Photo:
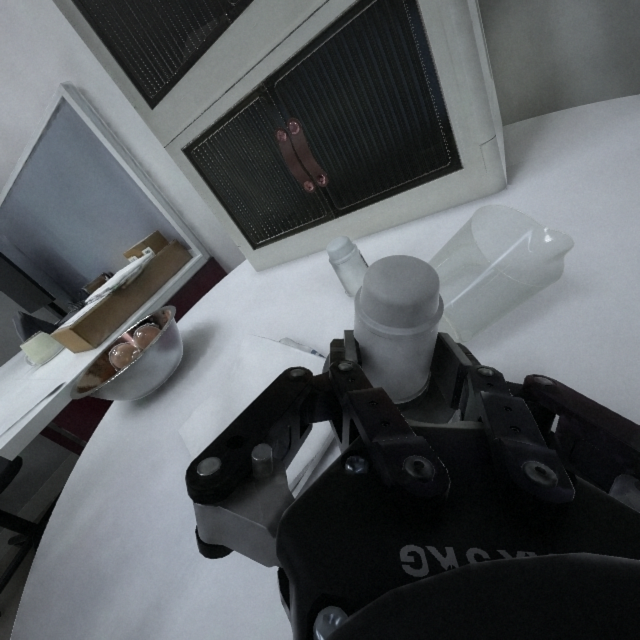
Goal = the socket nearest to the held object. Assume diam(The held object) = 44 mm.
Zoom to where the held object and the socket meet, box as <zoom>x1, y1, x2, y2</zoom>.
<zoom>320, 240, 530, 450</zoom>
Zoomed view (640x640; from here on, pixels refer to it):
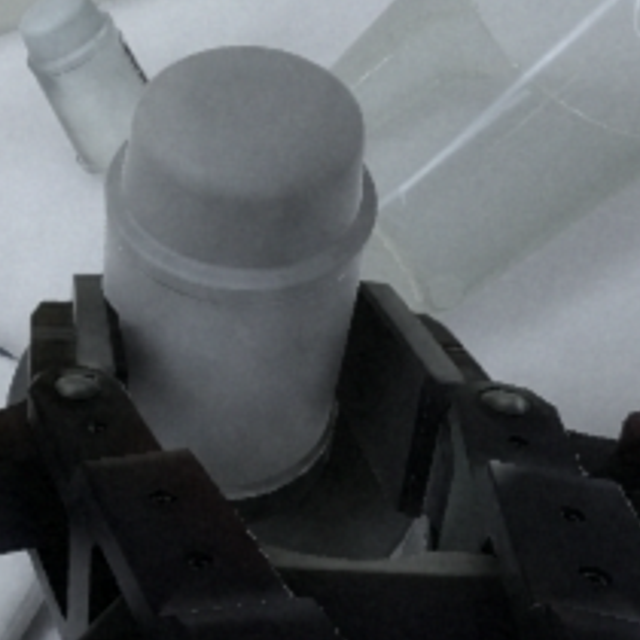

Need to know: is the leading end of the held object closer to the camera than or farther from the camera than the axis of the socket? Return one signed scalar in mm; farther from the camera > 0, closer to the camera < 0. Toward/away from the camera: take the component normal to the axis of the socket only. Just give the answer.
1

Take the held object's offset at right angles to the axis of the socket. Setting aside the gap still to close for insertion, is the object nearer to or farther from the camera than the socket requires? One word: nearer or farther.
farther

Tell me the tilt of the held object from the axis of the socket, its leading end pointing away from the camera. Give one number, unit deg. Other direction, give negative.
-1

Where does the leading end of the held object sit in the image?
[210, 392]

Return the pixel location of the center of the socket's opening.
[207, 413]

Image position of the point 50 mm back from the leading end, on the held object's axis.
[238, 205]

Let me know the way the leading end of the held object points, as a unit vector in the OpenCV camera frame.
[0.08, 0.66, 0.75]

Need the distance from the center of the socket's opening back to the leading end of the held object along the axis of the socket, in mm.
6 mm

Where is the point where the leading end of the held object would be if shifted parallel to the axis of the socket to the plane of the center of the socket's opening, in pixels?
[210, 409]
